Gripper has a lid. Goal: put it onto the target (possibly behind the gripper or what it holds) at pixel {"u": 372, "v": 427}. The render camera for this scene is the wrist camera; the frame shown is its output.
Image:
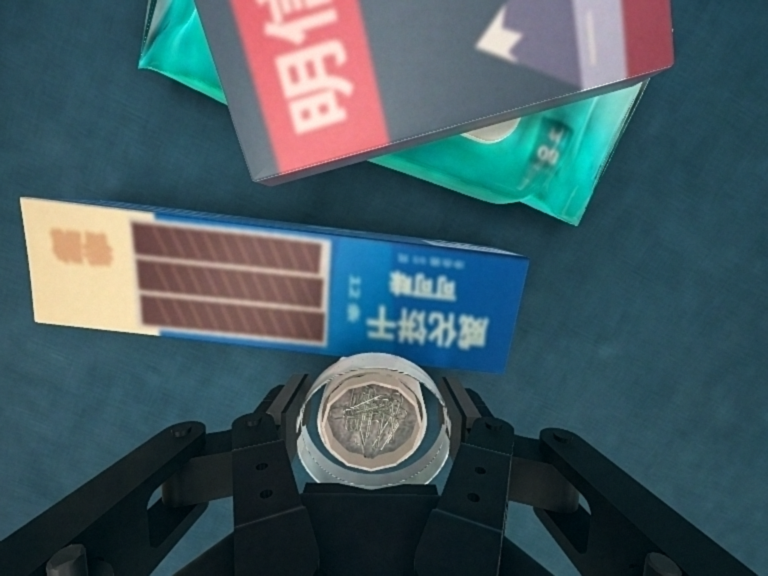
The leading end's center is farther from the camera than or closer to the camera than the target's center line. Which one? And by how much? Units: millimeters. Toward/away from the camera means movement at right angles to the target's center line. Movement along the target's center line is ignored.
23.6 mm closer

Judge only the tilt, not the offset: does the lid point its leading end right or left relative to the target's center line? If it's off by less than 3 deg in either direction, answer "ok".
ok

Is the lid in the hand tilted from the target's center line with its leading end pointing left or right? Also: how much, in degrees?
1 deg right

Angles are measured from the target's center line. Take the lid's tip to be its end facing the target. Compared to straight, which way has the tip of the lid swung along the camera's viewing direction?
Toward the camera

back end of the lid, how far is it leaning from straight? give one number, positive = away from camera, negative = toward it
+2°
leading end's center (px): (374, 416)
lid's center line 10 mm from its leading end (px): (373, 432)
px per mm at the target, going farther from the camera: 1.8
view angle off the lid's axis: 35 deg
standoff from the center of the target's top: 26.7 mm
